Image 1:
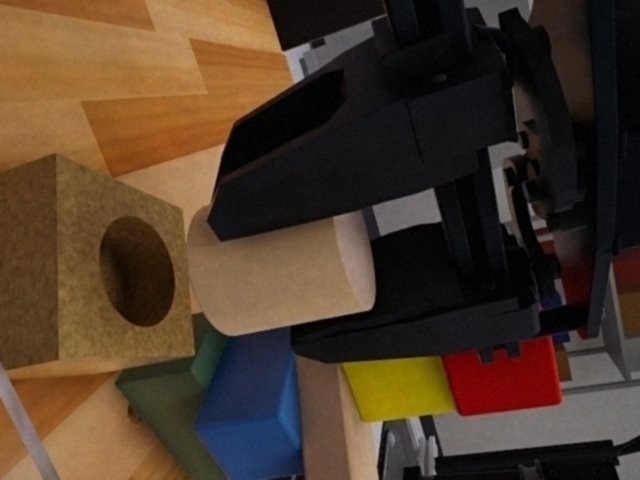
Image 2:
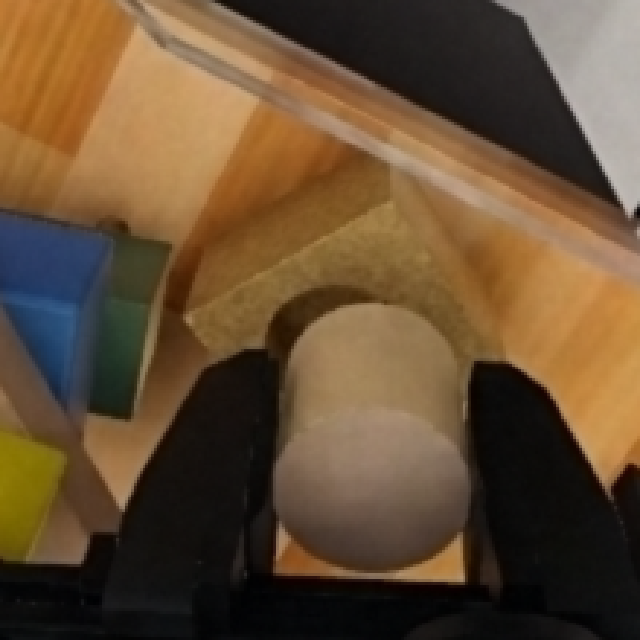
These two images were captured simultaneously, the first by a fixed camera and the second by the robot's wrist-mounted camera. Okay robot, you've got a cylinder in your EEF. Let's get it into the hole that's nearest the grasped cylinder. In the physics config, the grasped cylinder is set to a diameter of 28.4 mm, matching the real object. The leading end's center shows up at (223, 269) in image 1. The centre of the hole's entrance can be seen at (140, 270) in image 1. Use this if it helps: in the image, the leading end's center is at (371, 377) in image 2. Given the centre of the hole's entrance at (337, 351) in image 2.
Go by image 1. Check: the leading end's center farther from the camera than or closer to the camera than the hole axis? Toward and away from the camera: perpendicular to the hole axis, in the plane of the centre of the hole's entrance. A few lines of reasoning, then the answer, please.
Image 1: leading end at (223, 269), hole at (140, 270)
Image 2: leading end at (371, 377), hole at (337, 351)
Let g be the gap along the axis, d the offset away from image 1's camera, and s the offset downward in image 1
s ≈ 4.4 mm
In image 1 it looks 16.2 mm out along the axis: 0.8 g + 0.6 d - 0.01 s = 16.2
In image 2 it looks 5.9 mm across the axis (right is positive): -0.63 d - 0.78 s = 5.9
Solving: g = 31.4 mm, d = -14.8 mm
Final answer: closer

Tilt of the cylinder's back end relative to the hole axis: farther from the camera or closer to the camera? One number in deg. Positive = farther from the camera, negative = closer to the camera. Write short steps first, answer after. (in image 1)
Leading end at (223, 269)
20 mm back along its center line: (310, 249)
If it were straight, that would be at (309, 249)
The difference has a component of 0.2 px farther from the camera
At about 1.5 px/mm, that's 0.2 / 1.5 = 0.1 mm
Its back end leans asin(0.1 / 20) = 0° that way
Final answer: 0

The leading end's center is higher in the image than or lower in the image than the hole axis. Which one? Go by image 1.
lower
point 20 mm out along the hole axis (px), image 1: (207, 254)
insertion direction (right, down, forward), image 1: [-0.93, 0.23, 0.28]
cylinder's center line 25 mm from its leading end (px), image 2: (371, 472)
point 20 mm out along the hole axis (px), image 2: (334, 409)
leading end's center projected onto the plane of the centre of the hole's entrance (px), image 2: (370, 288)
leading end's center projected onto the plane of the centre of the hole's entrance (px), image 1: (105, 297)
